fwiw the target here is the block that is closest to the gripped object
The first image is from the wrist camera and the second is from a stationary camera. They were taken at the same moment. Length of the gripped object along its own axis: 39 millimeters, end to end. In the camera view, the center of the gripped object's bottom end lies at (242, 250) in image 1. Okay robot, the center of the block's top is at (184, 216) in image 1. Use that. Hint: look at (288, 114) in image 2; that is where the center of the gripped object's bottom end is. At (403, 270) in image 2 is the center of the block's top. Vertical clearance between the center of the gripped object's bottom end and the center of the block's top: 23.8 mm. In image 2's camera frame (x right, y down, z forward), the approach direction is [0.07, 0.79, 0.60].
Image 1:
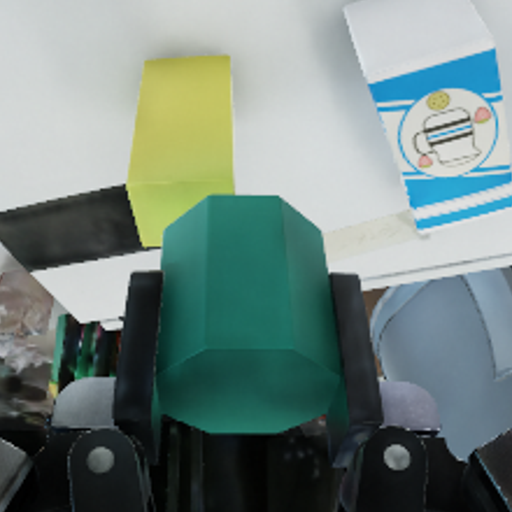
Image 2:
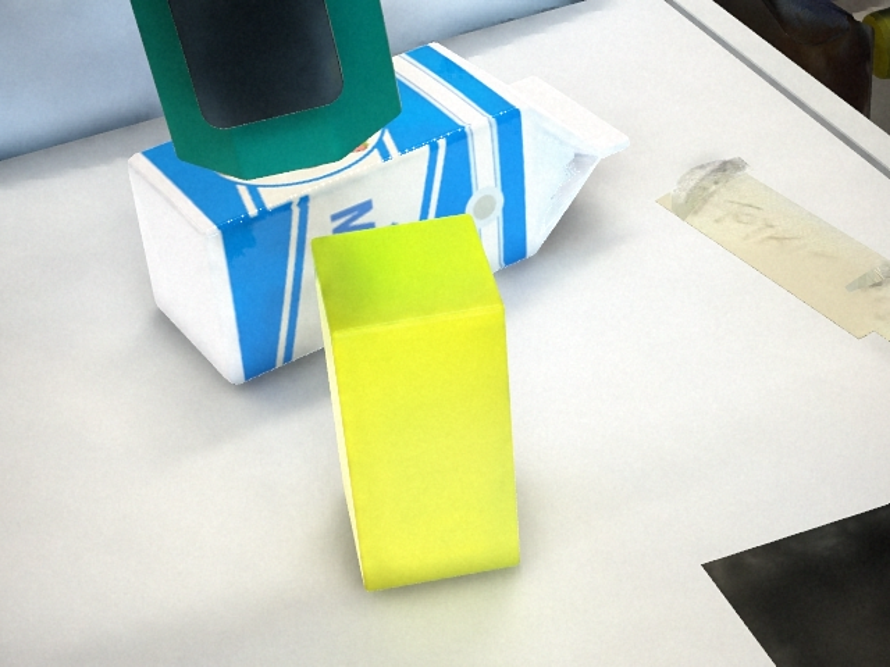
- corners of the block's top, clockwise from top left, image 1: (124, 185), (234, 179), (238, 245), (141, 248)
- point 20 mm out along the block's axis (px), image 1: (182, 274)
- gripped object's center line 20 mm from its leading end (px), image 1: (245, 318)
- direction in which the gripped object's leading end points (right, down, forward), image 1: [0.01, -0.78, 0.62]
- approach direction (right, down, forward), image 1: [0.01, -0.84, 0.55]
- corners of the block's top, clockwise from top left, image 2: (307, 235), (472, 209), (506, 306), (329, 335)
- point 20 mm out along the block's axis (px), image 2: (393, 170)
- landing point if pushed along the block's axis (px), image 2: (304, 231)
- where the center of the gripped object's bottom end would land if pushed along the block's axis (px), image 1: (240, 178)
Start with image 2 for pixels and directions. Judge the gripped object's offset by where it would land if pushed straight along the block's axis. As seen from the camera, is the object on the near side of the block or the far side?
far
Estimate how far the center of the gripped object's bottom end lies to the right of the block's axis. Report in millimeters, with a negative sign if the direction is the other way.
-16.3
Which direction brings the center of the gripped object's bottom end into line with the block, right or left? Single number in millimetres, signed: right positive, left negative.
16.3
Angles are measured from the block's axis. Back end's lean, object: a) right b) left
b
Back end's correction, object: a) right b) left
a
